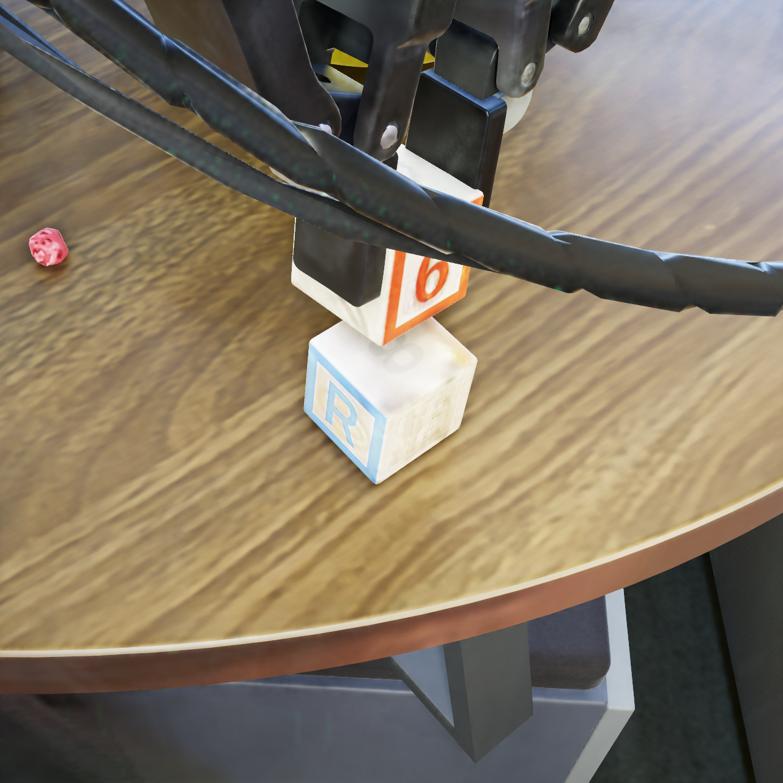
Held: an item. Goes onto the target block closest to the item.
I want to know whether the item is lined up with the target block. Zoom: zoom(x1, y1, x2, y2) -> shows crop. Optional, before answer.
zoom(240, 150, 590, 500)
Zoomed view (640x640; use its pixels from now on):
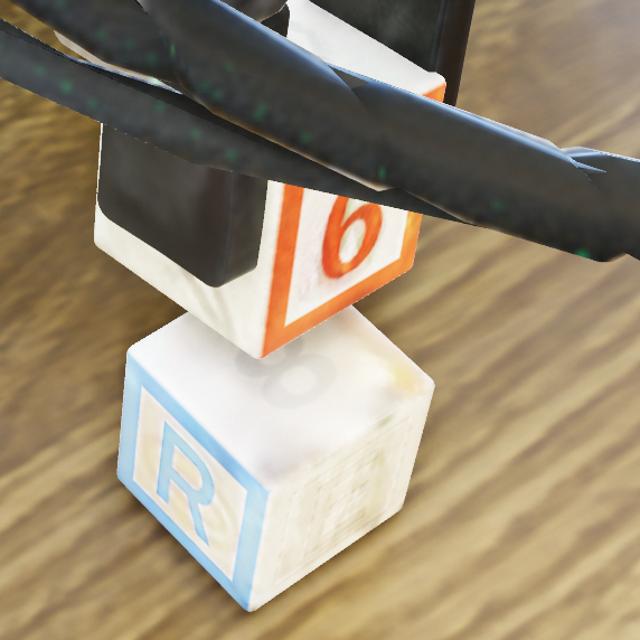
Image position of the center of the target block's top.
(282,363)
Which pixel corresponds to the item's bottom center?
(253,258)
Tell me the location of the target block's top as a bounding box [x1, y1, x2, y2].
[122, 244, 441, 494]
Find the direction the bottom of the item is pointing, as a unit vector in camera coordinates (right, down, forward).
[-0.11, 0.74, 0.67]
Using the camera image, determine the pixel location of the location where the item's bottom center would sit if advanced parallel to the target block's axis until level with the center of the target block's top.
(249,291)
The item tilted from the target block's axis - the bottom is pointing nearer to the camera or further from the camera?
Nearer
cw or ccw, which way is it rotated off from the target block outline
ccw
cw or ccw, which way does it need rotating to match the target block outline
cw
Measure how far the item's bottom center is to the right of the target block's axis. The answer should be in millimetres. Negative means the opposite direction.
-5.4
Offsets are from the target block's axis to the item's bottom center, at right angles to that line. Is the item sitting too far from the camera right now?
Yes
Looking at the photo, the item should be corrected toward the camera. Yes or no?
Yes
